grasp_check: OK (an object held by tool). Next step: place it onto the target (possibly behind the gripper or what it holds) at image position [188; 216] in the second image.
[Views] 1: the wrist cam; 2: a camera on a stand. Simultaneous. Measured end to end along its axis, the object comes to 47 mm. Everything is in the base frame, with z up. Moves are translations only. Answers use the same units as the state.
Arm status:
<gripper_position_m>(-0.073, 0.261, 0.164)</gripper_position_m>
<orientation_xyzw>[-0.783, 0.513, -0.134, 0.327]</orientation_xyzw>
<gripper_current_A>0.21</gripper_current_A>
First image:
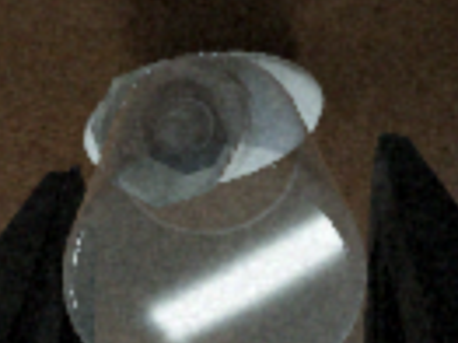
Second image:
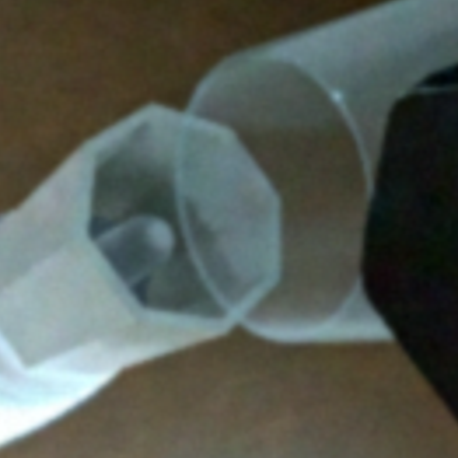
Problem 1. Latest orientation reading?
[-0.783, 0.513, -0.134, 0.327]
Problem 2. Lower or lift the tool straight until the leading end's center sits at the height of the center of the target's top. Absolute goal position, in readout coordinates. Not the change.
(-0.073, 0.261, 0.158)
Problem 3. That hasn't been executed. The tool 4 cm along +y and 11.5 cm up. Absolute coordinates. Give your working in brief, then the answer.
Now at (-0.073, 0.261, 0.164)
Move by (0.000, 0.040, 0.115)
x: -0.073 + 0.000 = -0.073
y: 0.261 + 0.040 = 0.301
z: 0.164 + 0.115 = 0.279
=> (-0.073, 0.301, 0.279)
